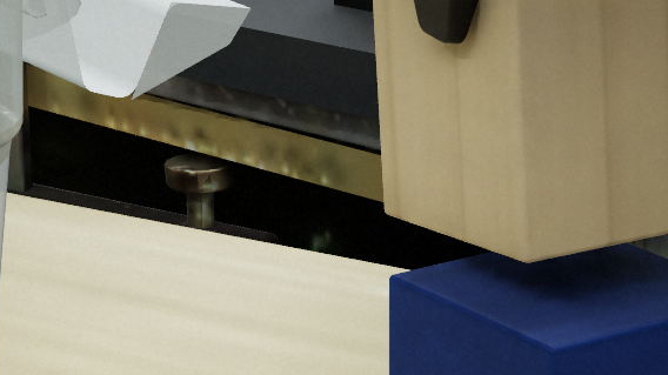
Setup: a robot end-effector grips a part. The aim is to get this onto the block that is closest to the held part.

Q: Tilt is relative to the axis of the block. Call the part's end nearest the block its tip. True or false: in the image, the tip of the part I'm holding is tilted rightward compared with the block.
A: True
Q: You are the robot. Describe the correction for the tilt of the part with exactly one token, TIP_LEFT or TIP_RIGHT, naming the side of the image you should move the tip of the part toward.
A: TIP_LEFT
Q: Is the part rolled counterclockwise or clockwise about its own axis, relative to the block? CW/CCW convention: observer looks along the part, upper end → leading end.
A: Clockwise
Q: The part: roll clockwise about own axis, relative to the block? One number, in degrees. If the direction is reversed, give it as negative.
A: 4.4
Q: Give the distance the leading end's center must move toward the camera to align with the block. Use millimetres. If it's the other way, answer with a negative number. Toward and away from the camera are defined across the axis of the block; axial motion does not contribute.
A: 10.3
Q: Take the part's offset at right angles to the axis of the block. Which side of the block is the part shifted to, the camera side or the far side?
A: The far side, 10.3 mm.
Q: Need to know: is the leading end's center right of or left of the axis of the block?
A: Left
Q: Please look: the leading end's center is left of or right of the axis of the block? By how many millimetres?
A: Left, 2.2 mm
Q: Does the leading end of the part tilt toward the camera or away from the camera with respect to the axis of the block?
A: Toward
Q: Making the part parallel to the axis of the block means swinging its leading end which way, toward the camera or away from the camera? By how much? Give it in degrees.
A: Away, 3.7°
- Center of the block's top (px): (573, 284)
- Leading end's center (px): (563, 216)
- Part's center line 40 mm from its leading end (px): (555, 13)
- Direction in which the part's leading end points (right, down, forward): [0.07, 0.97, 0.25]
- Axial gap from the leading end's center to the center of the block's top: 10.5 mm
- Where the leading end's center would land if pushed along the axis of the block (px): (562, 267)
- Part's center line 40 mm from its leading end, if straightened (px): (567, 16)
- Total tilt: 5.0°
